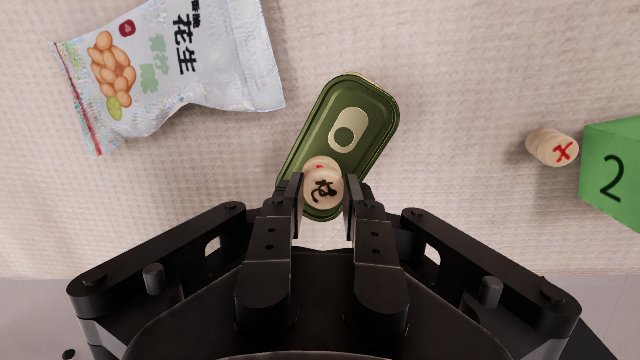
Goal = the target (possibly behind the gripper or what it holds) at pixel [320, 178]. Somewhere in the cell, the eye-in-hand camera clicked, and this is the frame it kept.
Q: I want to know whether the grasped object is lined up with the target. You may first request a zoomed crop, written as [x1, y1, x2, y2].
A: [290, 150, 390, 250]
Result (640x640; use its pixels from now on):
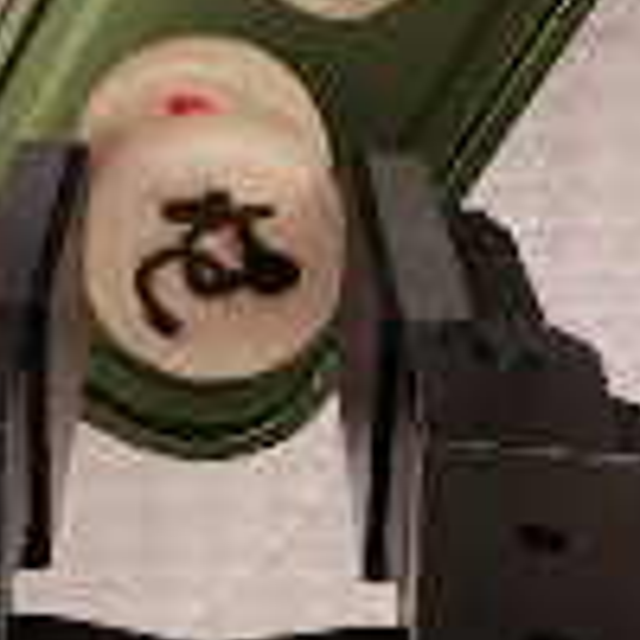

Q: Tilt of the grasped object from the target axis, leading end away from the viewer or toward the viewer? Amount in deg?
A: 2.8 degrees away

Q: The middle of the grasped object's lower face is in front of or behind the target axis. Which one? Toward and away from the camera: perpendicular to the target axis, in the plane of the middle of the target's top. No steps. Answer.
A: Behind

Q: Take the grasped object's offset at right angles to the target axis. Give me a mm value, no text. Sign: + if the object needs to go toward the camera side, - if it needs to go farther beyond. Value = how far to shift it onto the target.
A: 2.6
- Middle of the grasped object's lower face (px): x=215, y=224
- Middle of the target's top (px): x=194, y=182
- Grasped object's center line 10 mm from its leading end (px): x=214, y=267
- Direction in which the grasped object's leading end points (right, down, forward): [0.02, -0.36, 0.93]
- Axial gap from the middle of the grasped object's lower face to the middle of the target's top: 2.0 mm
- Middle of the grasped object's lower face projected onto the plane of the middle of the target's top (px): x=217, y=216
